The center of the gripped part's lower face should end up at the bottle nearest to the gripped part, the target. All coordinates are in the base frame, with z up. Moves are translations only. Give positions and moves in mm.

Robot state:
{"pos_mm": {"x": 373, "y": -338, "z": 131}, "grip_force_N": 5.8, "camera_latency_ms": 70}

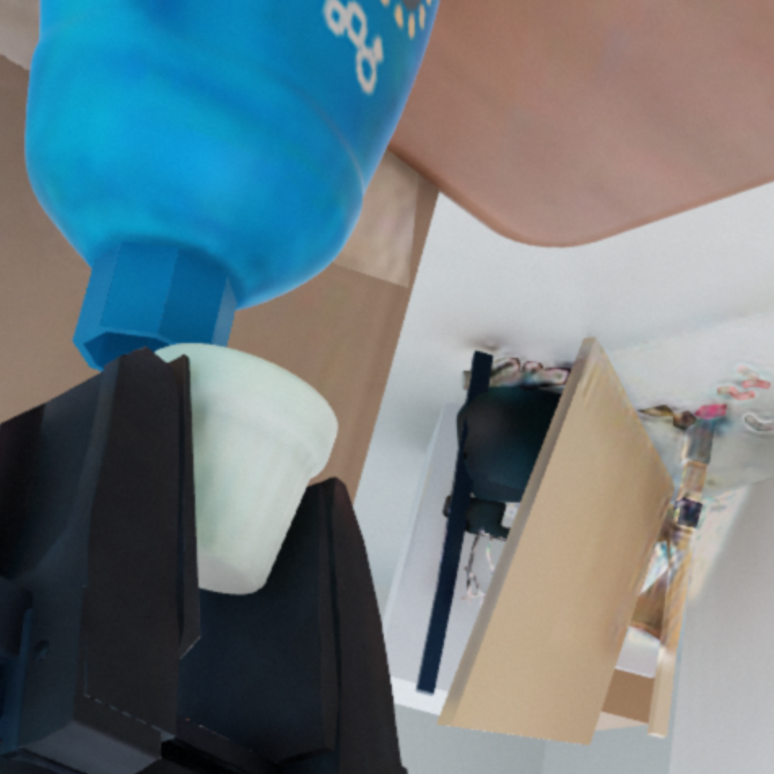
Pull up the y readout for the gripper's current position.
-338
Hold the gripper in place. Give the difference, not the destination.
{"x": 0, "y": 0, "z": 0}
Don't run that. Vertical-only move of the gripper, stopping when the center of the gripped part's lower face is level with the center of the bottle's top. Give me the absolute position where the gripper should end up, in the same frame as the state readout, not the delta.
{"x": 373, "y": -338, "z": 125}
